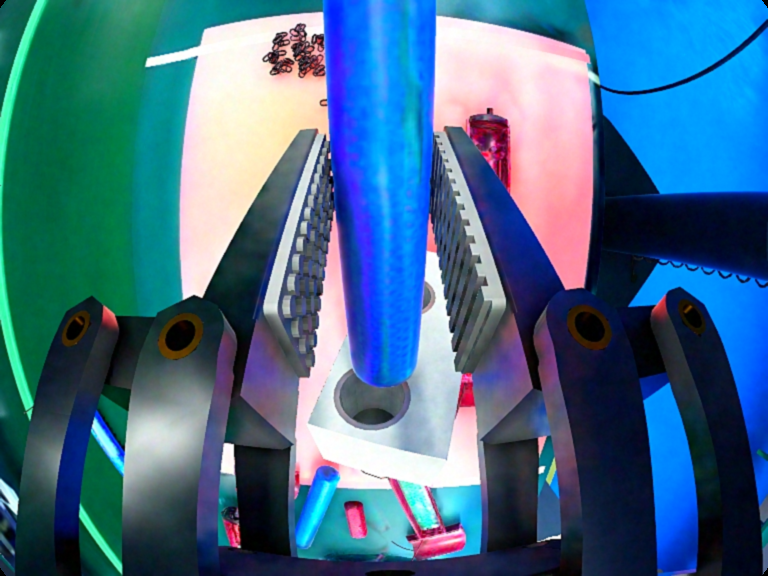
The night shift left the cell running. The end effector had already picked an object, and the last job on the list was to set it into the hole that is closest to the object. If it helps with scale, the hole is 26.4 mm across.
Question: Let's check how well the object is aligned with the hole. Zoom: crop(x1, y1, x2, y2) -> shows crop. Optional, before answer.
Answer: crop(270, 90, 630, 450)
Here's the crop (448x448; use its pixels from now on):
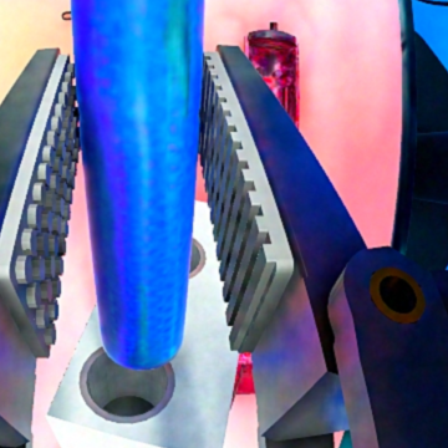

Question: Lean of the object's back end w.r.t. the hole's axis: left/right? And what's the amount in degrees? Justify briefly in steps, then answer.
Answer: Leading end at (142, 341)
50 mm back along its center line: (140, 199)
If it were straight, that would be at (144, 212)
The difference has a component of 3.7 px left
At about 4.51 px/mm, that's 3.7 / 4.51 = 0.8 mm
Its back end leans asin(0.8 / 50) = 1° that way, so its leading end points right
Answer: left, 1°

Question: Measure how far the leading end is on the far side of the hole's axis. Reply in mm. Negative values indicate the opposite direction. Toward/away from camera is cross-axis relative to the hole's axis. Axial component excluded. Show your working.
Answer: Leading end at (142, 341), hole at (127, 379)
Gap along the axis ≈ 13.8 mm
Pushed straight in, it lands at (142, 364)
Its miss has a component of 15.5 px farther from the camera
Scale that way ≈ 2.62 px/mm
Offset = 15.5 / 2.62 = 5.9 mm
Answer: 5.9

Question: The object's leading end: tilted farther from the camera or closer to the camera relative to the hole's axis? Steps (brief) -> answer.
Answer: Leading end at (142, 341)
50 mm back along its center line: (140, 199)
If it were straight, that would be at (144, 212)
The difference has a component of 14.3 px farther from the camera
At about 2.74 px/mm, that's 14.3 / 2.74 = 5.2 mm
Its back end leans asin(5.2 / 50) = 6° that way, so its leading end points closer to the camera
Answer: closer
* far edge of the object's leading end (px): (141, 313)
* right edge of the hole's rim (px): (167, 379)
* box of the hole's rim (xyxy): [86, 346, 167, 416]
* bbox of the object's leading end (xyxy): [103, 313, 181, 372]
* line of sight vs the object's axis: 39°
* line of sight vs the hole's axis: 28°
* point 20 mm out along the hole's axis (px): (125, 347)
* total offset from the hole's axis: 7.8 mm
